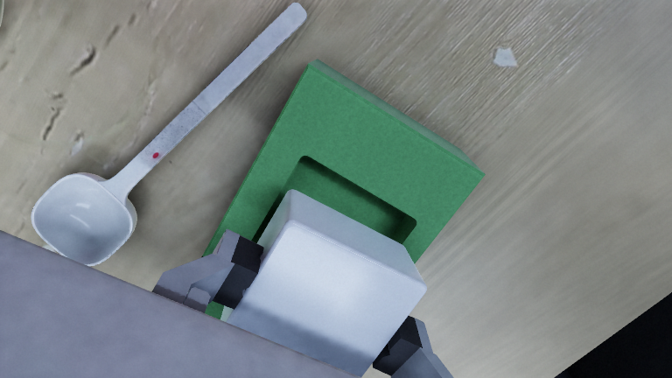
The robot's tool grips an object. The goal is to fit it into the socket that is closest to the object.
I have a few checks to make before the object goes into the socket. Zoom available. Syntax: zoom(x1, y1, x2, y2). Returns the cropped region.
zoom(90, 18, 450, 378)
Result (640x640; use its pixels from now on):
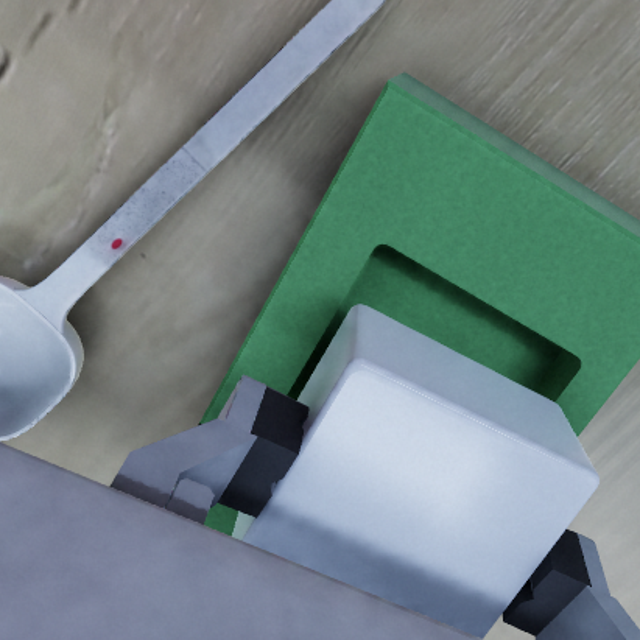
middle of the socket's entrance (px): (422, 394)
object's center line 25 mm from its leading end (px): (409, 518)
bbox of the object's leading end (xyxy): [241, 299, 564, 577]
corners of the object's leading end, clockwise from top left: (355, 299), (564, 406), (443, 577), (241, 494)
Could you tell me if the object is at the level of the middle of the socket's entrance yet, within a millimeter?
no
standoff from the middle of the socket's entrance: 12 mm
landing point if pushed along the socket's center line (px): (407, 423)
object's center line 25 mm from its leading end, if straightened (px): (392, 518)
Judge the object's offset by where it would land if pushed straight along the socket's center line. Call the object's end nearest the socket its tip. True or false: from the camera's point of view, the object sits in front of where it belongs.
False
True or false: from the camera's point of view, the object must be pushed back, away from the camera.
False
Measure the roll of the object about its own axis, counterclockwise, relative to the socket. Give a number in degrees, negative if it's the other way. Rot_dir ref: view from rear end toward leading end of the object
0
